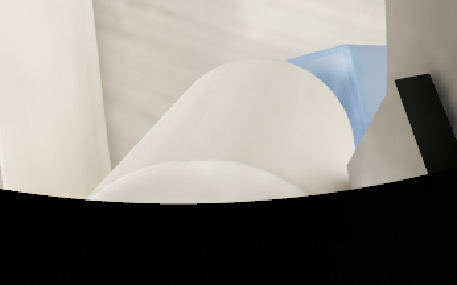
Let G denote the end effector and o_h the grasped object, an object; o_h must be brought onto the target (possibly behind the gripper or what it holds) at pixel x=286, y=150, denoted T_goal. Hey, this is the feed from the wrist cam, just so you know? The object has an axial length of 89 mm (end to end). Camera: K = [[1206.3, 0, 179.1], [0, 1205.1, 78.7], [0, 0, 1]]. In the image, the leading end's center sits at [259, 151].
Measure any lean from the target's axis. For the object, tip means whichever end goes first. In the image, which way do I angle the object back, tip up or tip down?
Tip down
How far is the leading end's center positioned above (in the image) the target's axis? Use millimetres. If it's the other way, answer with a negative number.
0
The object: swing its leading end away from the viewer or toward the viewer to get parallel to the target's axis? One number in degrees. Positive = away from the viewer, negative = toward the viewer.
-22.9
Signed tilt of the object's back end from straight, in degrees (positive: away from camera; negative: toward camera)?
-22.9°
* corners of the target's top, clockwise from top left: [191, 85], [348, 41], [390, 222], [227, 253]
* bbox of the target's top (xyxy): [191, 41, 390, 253]
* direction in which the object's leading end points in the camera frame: [0.12, -0.11, 0.99]
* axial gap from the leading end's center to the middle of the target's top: 10 mm
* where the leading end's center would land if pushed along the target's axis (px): [287, 147]
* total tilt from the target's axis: 24.6°
